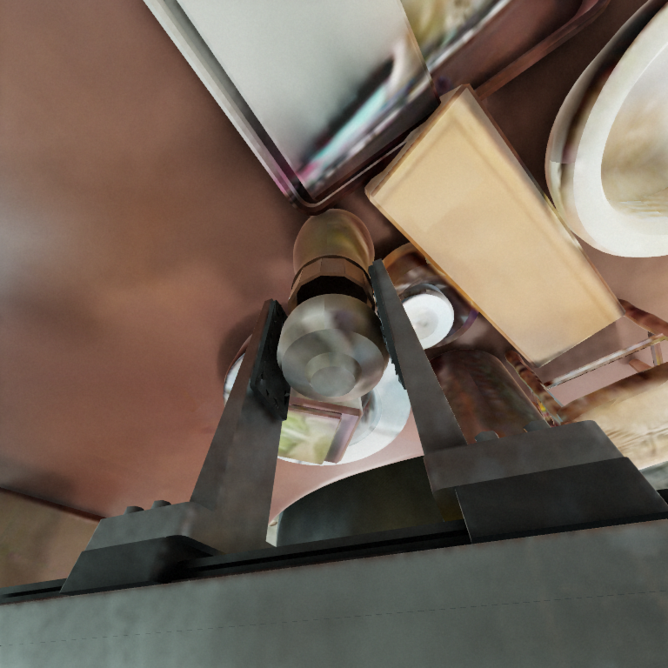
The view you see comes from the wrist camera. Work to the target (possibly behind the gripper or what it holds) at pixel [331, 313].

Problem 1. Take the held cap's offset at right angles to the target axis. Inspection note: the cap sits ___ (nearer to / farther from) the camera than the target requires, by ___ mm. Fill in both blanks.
Farther from, 8.2 mm
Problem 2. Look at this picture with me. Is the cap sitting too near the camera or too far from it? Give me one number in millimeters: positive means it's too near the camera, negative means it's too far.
-8.2 mm
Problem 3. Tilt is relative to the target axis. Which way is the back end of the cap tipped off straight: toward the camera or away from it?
The back end is tipped away from the camera.
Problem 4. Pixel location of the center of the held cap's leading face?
(333, 335)
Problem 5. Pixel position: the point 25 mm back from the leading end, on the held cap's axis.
(333, 380)
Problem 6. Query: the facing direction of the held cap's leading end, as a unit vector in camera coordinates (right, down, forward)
[0.00, -0.62, 0.79]
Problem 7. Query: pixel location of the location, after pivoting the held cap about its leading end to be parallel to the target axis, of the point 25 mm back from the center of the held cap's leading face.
(332, 374)
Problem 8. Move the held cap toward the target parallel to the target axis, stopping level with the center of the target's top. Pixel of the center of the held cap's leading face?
(333, 330)
